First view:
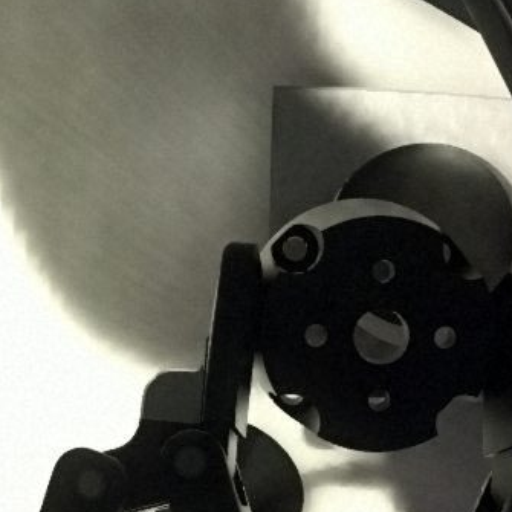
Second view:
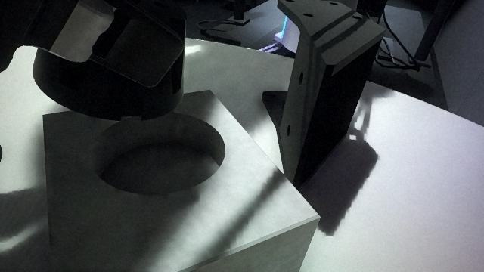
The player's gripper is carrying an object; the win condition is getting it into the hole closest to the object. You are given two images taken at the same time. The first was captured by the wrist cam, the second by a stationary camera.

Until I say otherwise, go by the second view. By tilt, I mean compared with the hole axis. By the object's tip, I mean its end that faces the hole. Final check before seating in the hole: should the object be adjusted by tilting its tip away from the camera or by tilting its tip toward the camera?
It should be adjusted by tilting its tip 5.3° toward the camera.
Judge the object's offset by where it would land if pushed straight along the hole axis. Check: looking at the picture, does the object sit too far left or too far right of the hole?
Too far left
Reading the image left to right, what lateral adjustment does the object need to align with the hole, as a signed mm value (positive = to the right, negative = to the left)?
+17.1 mm
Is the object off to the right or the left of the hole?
It's off to the left.
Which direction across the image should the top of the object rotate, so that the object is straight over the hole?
Left
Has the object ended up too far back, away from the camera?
Yes
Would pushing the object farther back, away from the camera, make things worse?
Yes
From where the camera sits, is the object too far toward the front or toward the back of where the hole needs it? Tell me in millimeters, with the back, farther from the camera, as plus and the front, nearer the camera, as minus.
+15.4 mm
